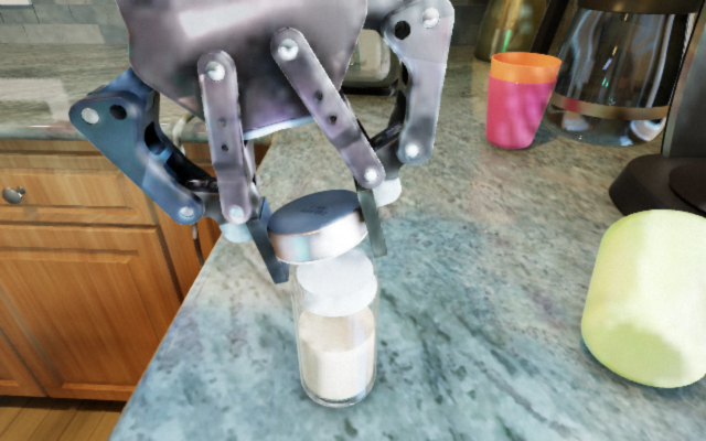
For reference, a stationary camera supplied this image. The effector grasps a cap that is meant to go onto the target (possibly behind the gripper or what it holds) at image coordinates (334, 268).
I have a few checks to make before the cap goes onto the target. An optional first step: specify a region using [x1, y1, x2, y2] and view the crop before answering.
[200, 140, 410, 350]
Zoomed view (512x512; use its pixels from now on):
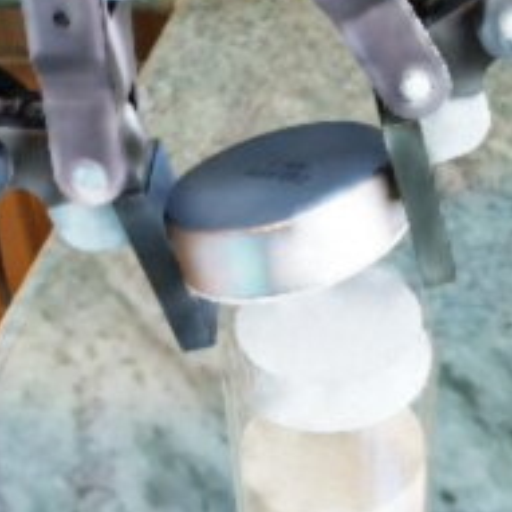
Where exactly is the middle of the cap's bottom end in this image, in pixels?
[296, 237]
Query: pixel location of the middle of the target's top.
[328, 313]
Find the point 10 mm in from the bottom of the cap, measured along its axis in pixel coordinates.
[282, 192]
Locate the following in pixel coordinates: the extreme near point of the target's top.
[333, 386]
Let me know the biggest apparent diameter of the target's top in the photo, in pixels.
205
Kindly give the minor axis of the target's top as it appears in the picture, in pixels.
133
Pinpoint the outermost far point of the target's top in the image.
[324, 251]
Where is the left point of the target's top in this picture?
[225, 318]
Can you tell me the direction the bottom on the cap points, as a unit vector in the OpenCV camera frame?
[0.23, 0.87, 0.43]
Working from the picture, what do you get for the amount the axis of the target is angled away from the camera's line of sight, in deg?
50
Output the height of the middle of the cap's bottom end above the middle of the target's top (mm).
14
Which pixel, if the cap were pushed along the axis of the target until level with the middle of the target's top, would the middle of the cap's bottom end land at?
[299, 296]
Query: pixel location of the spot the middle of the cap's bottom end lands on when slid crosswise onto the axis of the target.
[326, 254]
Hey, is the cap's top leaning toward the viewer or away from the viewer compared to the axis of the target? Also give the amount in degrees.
8° away
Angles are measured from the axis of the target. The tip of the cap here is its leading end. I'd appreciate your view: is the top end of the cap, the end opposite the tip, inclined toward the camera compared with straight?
No
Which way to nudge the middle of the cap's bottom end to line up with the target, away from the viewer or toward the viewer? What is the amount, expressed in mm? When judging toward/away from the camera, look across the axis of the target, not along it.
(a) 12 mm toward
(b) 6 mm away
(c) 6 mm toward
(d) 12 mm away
c
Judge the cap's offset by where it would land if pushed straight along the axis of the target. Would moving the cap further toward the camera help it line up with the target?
Yes
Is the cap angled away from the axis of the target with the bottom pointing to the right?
yes
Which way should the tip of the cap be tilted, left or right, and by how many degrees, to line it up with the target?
Left, 13 degrees
